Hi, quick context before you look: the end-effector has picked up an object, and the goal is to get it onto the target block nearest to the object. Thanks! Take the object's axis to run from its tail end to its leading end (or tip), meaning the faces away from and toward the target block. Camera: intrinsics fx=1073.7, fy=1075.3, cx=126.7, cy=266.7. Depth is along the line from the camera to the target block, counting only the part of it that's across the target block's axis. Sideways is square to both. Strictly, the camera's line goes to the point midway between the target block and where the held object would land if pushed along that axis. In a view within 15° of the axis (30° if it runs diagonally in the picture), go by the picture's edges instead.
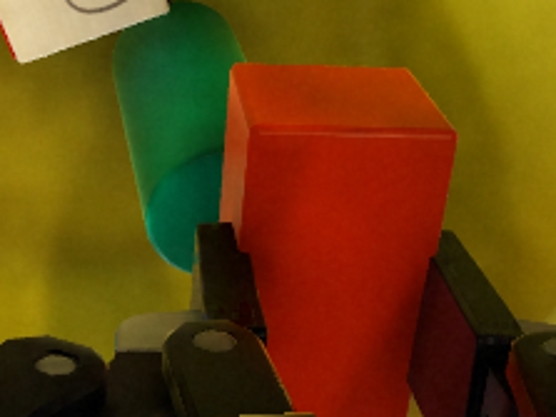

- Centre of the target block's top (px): [224, 216]
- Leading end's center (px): [300, 231]
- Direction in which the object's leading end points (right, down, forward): [0.00, -0.47, 0.89]
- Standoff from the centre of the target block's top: 8.2 mm
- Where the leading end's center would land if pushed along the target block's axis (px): [289, 204]
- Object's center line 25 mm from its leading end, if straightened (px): [338, 326]

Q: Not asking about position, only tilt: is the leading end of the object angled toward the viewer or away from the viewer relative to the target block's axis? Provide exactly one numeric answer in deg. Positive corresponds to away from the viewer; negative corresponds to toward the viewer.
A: 11.6

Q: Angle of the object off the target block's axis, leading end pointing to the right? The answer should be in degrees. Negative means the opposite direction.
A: 2.4

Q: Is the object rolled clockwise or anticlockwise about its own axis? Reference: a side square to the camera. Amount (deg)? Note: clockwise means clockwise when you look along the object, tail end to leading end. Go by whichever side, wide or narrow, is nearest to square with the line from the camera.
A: Clockwise, 21.9 degrees
